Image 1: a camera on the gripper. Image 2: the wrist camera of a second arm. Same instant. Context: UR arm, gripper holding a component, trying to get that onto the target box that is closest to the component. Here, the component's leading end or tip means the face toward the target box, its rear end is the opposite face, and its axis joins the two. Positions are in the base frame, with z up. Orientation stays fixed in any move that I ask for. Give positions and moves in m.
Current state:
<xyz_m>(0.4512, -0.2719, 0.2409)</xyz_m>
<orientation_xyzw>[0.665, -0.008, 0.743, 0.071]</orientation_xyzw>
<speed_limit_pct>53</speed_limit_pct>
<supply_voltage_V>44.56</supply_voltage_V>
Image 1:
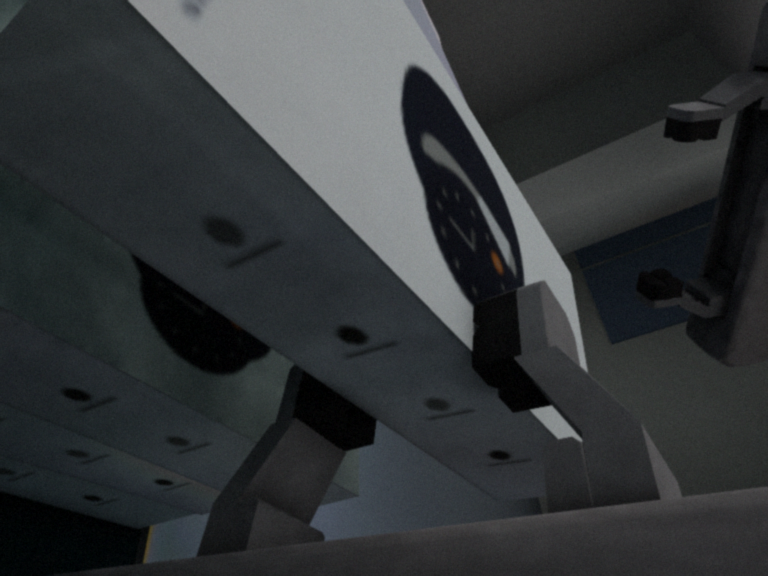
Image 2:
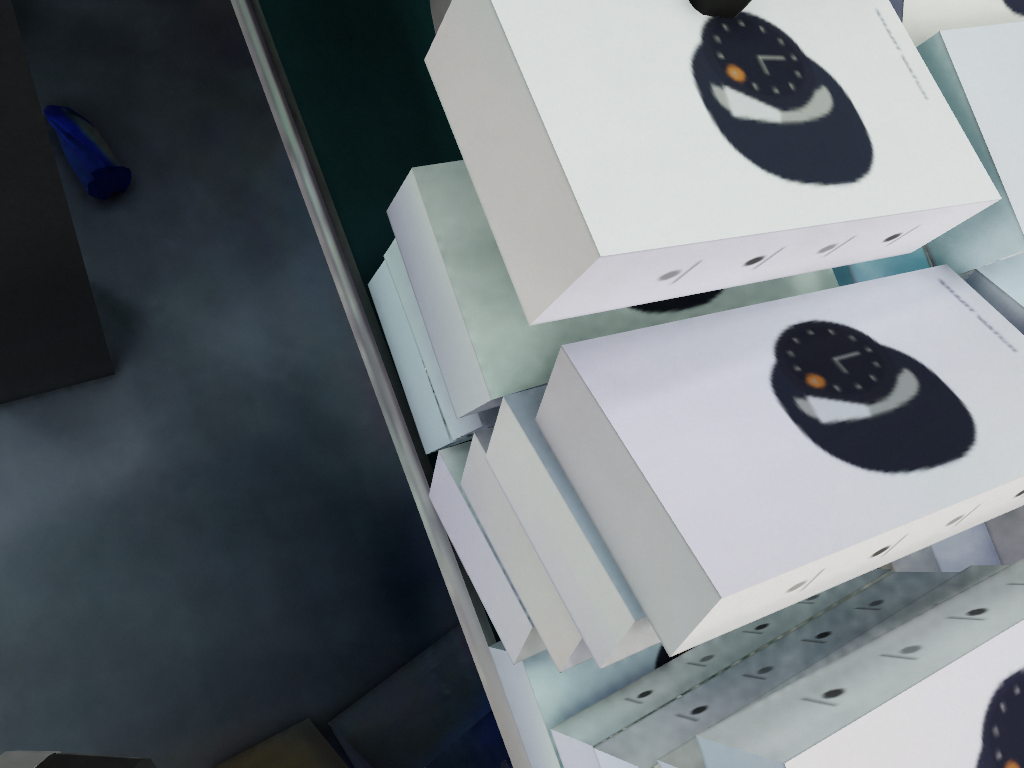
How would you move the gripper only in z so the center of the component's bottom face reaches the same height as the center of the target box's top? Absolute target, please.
(0.4512, -0.2719, 0.1974)

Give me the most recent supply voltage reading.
44.56 V

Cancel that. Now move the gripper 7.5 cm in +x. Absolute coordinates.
(0.5262, -0.2719, 0.2409)
